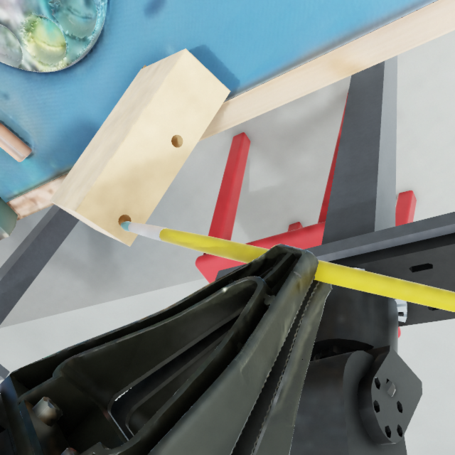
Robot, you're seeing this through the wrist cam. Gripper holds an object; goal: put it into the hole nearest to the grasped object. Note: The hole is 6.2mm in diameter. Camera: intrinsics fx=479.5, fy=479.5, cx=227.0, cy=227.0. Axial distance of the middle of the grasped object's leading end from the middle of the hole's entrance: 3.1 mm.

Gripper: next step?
Swing the object's rear end 3° toward the bottom of the picture and 3° toward the viewer, pivoting on its leading end. Shift the object 2.0 mm toward the top of the picture and 1.4 mm away from the viewer. Then guide it straight in.

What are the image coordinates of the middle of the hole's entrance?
(124, 221)

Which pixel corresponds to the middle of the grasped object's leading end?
(122, 224)

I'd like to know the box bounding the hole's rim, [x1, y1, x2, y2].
[118, 214, 131, 227]

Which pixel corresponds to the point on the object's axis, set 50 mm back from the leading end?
(172, 236)

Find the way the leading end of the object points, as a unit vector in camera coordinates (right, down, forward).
[-0.56, -0.09, 0.83]

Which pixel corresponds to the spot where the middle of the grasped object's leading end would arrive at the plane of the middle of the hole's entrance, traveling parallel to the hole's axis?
(120, 224)

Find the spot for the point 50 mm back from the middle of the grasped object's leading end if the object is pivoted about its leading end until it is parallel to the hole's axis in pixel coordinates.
(164, 241)

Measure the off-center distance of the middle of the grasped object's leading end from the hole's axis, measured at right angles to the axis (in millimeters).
2.5 mm
